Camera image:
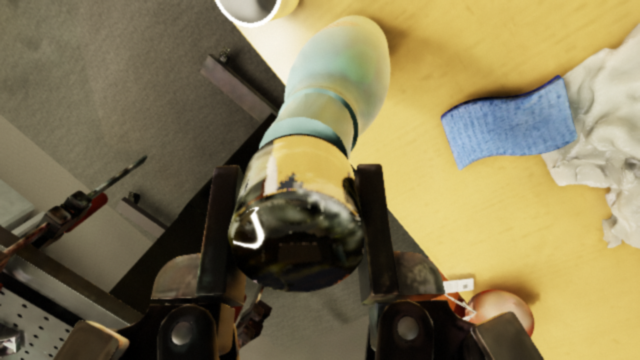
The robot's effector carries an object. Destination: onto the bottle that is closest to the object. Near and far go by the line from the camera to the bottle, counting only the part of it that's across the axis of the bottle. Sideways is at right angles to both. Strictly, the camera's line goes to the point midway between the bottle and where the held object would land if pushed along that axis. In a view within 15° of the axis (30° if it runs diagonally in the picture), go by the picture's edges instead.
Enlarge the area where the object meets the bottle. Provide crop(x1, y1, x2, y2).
crop(180, 60, 440, 320)
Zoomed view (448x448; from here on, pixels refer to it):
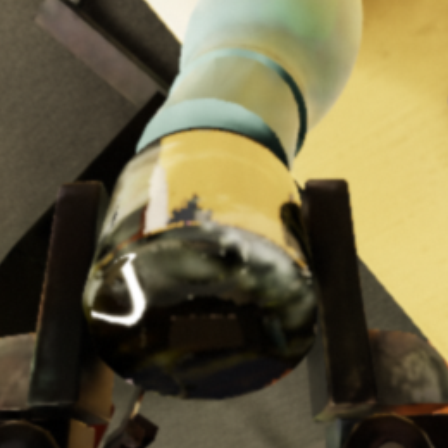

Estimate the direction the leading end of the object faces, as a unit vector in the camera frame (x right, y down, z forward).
[-0.05, -0.56, 0.83]

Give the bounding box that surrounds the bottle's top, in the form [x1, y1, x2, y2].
[135, 98, 289, 240]

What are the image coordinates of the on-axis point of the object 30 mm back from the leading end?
(205, 313)

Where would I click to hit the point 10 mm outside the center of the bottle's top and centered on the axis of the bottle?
(200, 197)

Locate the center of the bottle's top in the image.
(211, 174)

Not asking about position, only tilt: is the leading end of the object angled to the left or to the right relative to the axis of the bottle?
Left

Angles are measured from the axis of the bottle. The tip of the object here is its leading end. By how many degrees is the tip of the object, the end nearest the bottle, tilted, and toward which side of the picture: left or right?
13° to the left

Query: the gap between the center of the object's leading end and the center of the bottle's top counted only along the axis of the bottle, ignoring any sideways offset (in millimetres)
4 mm

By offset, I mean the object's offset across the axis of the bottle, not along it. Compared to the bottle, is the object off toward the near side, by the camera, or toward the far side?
Toward the far side, 5 mm.

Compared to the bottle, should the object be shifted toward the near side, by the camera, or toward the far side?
Toward the near side, 5 mm.

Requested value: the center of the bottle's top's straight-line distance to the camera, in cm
11.5 cm

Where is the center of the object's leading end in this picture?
(206, 207)
